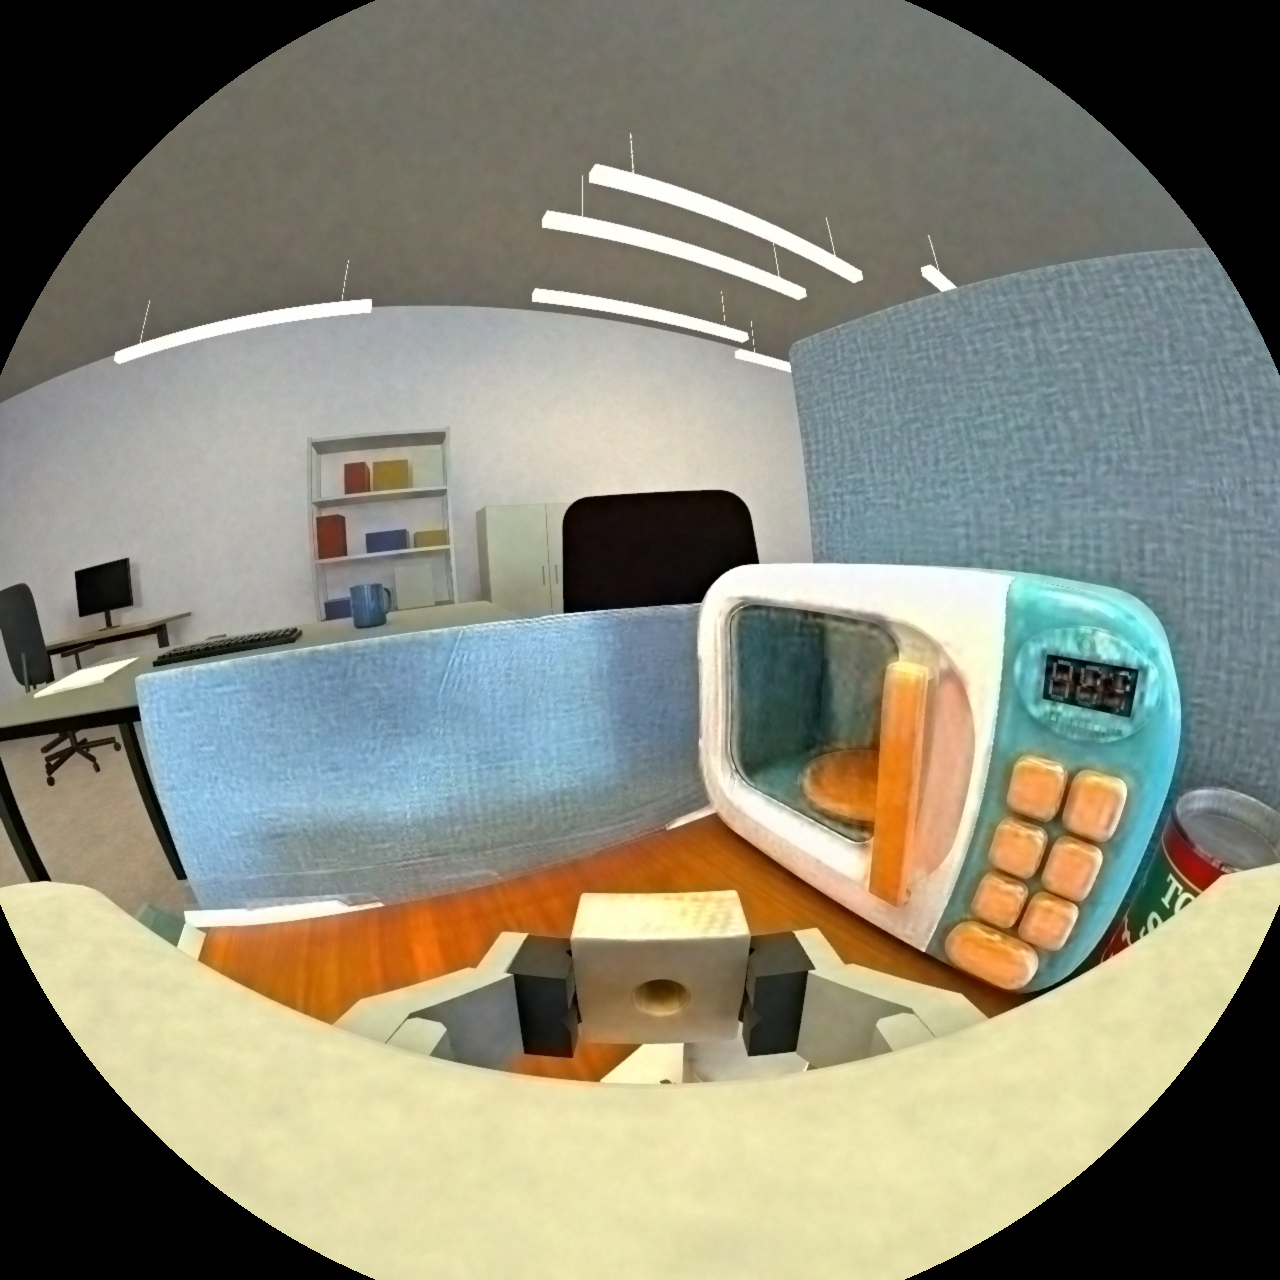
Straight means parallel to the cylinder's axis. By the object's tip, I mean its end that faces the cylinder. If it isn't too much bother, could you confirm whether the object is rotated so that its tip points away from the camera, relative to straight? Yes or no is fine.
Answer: No
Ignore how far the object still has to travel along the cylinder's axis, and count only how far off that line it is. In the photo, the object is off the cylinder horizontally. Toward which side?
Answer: The left side
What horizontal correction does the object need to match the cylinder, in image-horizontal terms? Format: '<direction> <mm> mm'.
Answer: right 19.2 mm
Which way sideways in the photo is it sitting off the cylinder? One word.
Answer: left
